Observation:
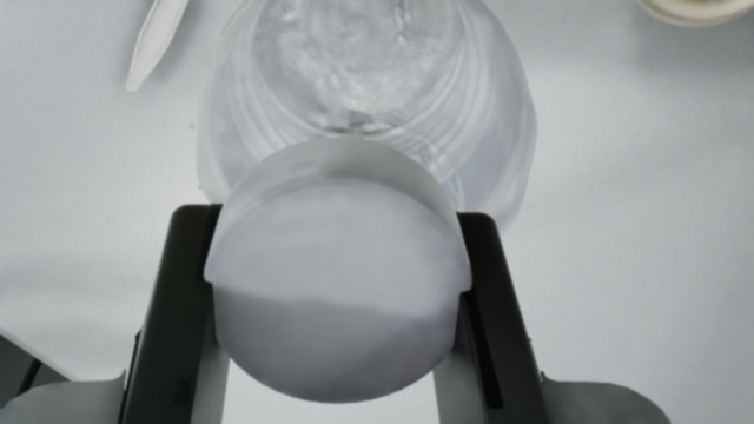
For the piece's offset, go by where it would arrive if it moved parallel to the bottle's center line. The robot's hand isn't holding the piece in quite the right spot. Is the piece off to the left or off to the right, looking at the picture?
It's off to the left.

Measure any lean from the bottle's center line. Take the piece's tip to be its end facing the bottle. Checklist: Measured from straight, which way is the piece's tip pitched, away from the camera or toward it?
The tip is pitched 7° toward the camera.

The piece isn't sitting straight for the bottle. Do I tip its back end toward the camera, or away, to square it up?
Toward
